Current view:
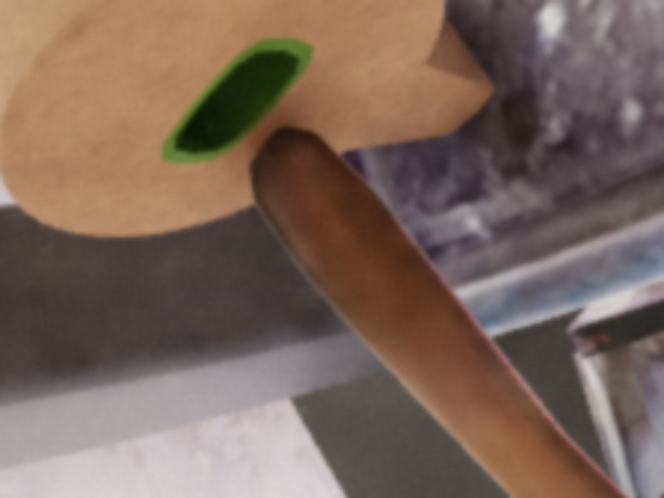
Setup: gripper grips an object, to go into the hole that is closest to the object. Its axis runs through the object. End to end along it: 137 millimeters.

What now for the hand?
Tilt the object's back end 10 degrees left and 3 degrees to the near side, pivoting on its leading end. Shift the object 14.8 mm to the near side. Then slide it straight in.
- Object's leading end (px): x=265, y=143
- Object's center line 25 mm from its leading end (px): x=354, y=251
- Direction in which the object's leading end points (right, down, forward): [-0.63, -0.68, 0.38]
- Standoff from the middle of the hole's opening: 1.1 mm
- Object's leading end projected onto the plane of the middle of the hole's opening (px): x=263, y=138
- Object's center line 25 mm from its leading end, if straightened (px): x=330, y=264
